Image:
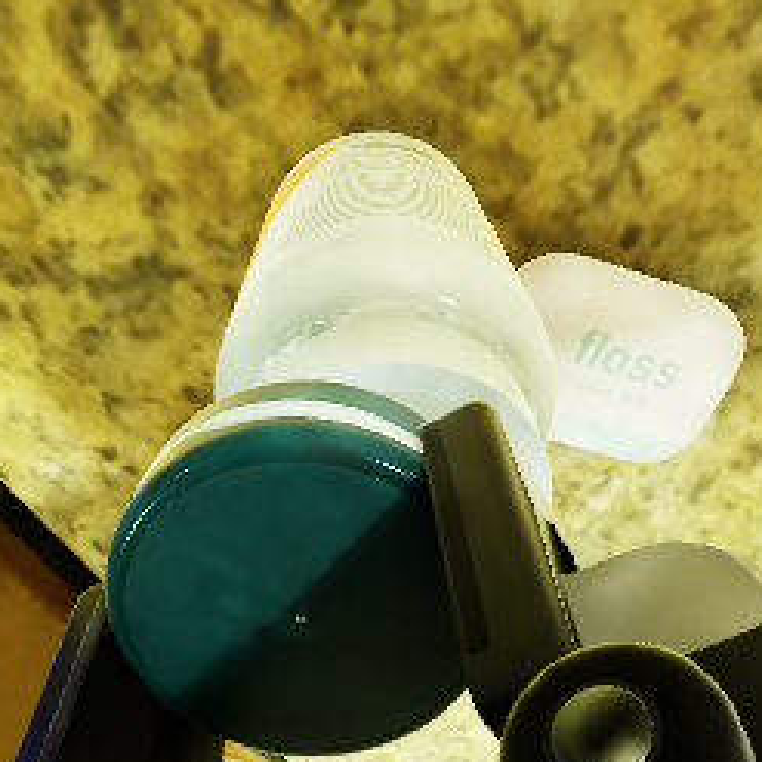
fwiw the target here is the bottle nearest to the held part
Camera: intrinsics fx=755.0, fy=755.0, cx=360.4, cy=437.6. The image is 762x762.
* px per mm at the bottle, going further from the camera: 6.6

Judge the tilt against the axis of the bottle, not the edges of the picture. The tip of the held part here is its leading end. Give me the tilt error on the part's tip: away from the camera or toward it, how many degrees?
Away from the camera, 7°

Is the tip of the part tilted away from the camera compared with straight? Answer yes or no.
yes

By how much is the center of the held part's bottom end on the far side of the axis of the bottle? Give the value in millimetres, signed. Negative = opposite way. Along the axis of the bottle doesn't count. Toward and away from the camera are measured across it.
2.1
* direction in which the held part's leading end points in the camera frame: [0.03, -0.42, 0.91]
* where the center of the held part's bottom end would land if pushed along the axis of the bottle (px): (315, 519)
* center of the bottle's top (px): (393, 506)
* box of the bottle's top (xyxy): [235, 364, 554, 620]
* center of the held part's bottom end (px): (313, 540)
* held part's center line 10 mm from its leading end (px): (305, 592)
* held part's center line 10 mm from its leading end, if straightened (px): (308, 601)
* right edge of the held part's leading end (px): (486, 545)
